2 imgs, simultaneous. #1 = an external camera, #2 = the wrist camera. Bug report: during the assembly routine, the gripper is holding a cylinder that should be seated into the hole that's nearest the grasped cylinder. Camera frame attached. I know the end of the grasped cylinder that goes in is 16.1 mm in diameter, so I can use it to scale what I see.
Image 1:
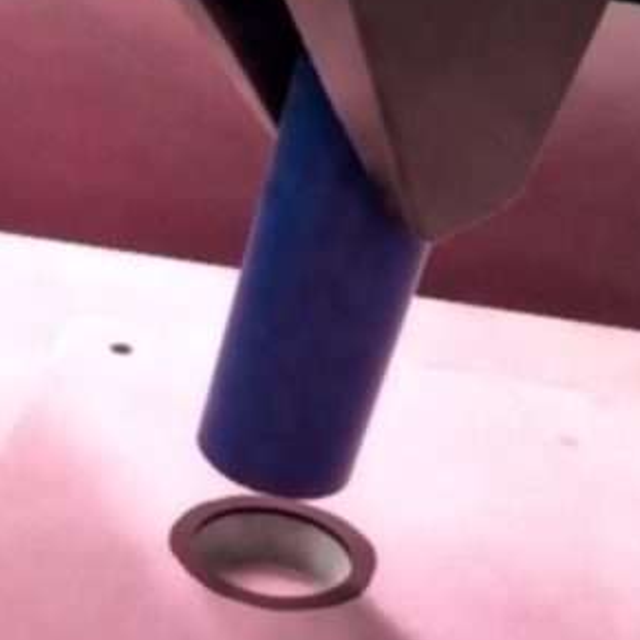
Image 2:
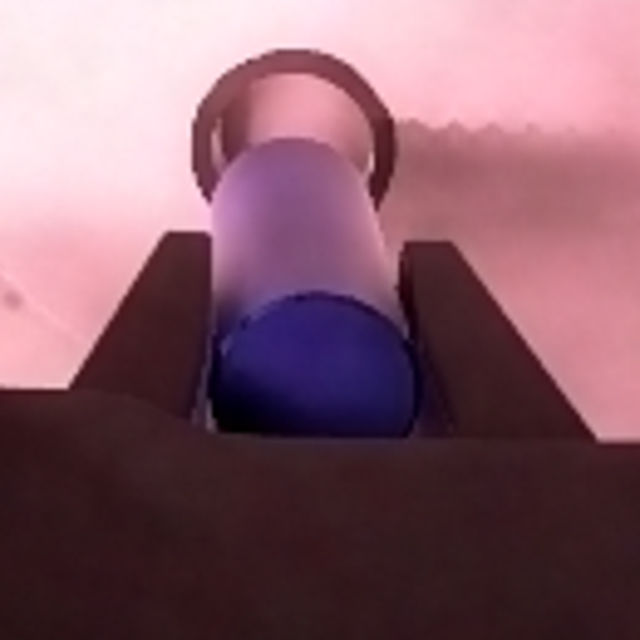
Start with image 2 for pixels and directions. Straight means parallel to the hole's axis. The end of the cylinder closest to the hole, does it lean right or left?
It leans left.

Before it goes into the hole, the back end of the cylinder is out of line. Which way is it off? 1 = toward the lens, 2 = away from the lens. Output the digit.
1

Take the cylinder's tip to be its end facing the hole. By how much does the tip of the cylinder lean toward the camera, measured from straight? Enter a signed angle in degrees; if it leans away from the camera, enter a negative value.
-4.9°

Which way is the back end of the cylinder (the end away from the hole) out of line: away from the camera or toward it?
Toward it

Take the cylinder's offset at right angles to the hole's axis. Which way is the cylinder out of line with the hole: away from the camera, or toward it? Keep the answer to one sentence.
It is out of line away from the camera.

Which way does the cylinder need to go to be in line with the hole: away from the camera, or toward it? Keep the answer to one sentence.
It needs to go toward the camera.

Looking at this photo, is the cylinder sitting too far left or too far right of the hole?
It's sitting too far right.
